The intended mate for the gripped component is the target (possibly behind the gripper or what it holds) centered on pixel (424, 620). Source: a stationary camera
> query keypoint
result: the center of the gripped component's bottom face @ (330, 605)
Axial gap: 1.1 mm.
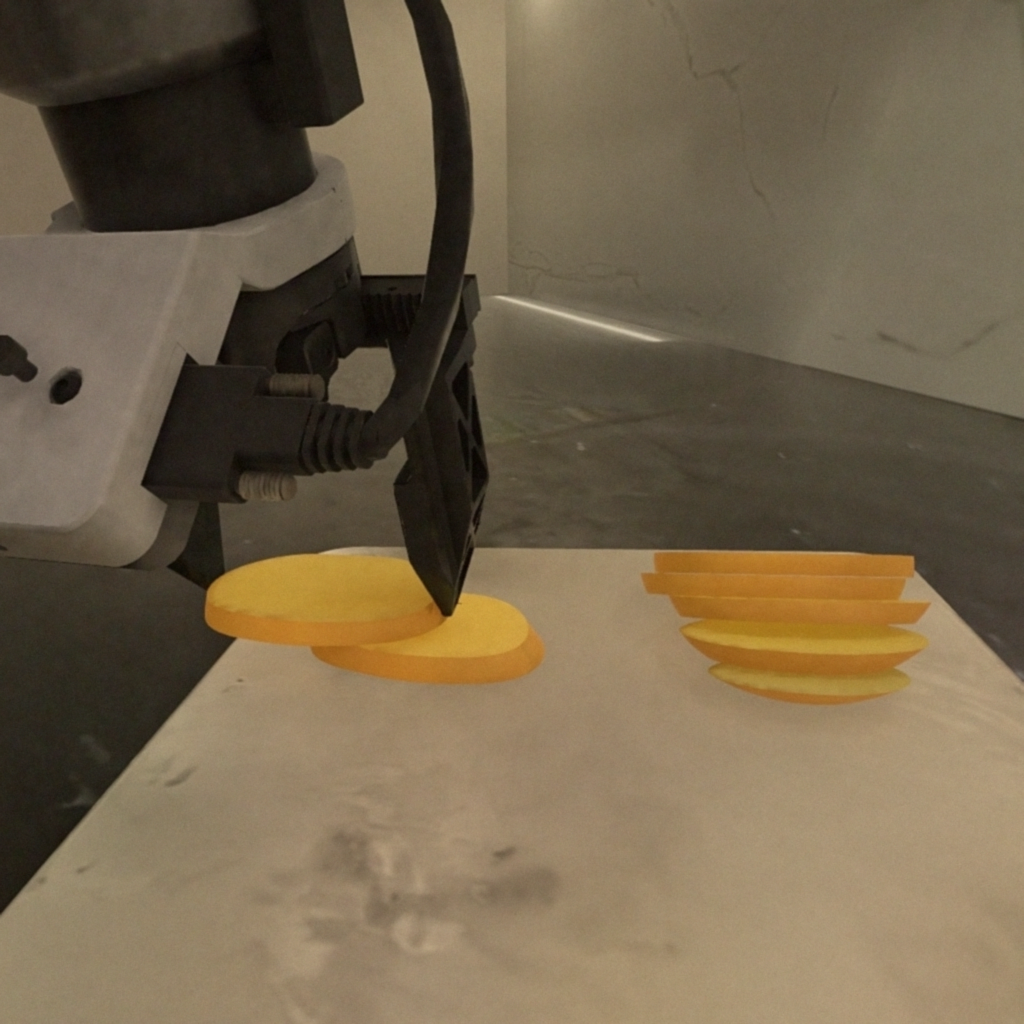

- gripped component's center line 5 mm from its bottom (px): (328, 589)
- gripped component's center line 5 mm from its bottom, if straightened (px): (329, 589)
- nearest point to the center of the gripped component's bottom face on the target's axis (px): (423, 616)
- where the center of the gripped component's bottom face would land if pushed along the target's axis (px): (330, 608)

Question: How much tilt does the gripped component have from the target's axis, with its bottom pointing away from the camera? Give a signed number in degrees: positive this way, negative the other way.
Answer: 1.1

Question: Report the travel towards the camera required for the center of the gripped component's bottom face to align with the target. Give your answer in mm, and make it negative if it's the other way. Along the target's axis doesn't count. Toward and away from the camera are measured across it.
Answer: 13

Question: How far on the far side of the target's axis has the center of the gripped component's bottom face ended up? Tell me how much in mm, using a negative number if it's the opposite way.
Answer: 13

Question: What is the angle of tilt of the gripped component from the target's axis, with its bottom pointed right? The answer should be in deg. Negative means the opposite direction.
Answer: 1.3

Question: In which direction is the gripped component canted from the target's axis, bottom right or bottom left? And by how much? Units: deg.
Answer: right, 1.3°
